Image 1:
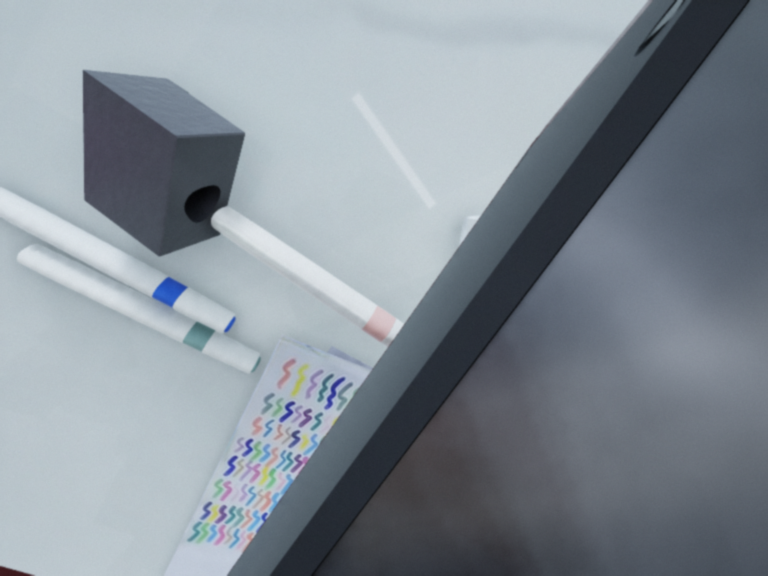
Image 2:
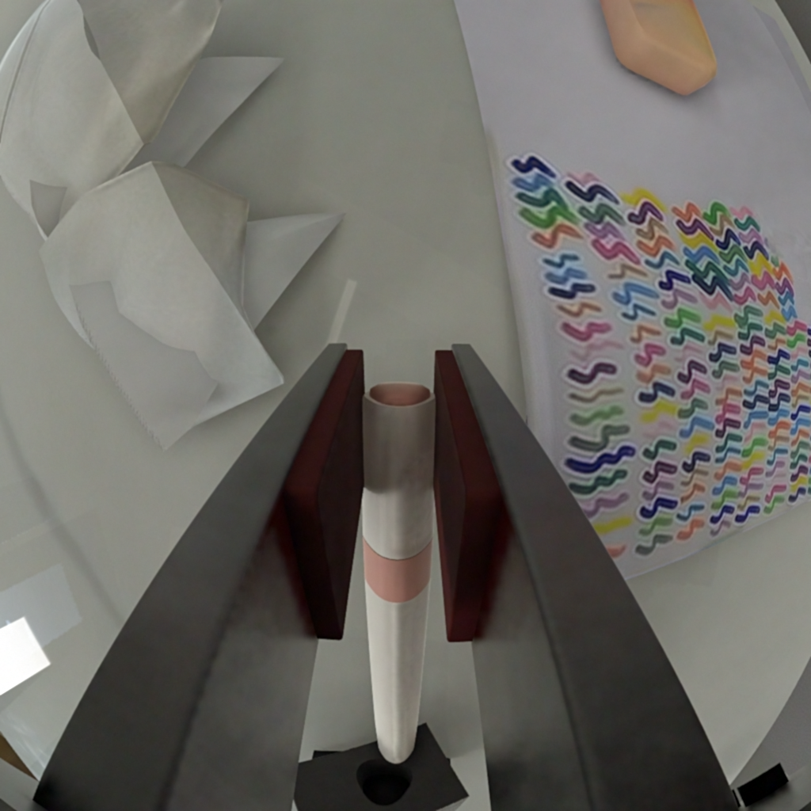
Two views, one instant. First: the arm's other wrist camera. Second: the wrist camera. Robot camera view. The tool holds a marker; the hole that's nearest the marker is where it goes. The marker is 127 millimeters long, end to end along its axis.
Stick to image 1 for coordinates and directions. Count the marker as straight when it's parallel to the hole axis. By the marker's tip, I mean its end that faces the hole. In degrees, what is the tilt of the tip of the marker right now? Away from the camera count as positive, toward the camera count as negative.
-9°
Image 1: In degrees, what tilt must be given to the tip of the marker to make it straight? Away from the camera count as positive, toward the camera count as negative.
+9°
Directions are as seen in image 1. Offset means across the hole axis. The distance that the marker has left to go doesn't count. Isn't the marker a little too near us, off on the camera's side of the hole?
No
